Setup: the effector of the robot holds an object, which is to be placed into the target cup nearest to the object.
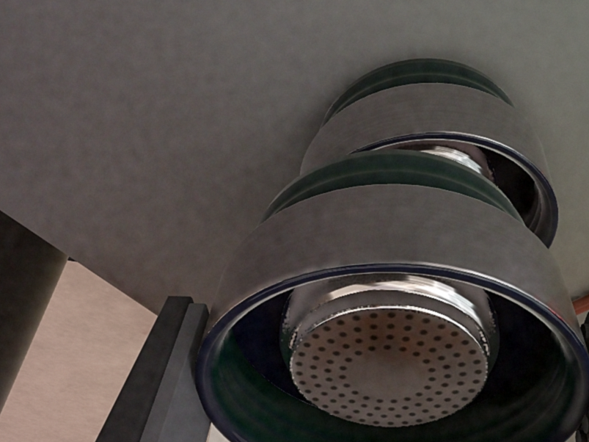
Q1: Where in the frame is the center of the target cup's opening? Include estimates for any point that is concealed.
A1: x=422, y=238
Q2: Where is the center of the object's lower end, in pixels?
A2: x=387, y=265
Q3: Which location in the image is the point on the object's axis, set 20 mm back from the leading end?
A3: x=387, y=333
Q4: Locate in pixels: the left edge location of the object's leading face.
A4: x=258, y=270
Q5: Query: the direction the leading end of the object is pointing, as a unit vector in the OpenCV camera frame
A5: [0.07, -0.70, 0.71]
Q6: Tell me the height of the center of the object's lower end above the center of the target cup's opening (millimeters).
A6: 20.5
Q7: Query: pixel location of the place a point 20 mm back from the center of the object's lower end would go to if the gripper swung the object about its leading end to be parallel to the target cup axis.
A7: x=388, y=342
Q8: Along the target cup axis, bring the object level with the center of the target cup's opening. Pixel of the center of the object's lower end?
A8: x=386, y=200
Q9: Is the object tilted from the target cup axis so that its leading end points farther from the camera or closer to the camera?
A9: farther
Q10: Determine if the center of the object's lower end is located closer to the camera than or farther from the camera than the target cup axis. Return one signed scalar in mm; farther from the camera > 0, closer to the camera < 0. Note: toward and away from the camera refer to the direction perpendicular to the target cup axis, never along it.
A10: -14.8
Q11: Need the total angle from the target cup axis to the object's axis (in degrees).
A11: 8.5
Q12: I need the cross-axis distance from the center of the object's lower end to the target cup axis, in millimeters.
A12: 17.1
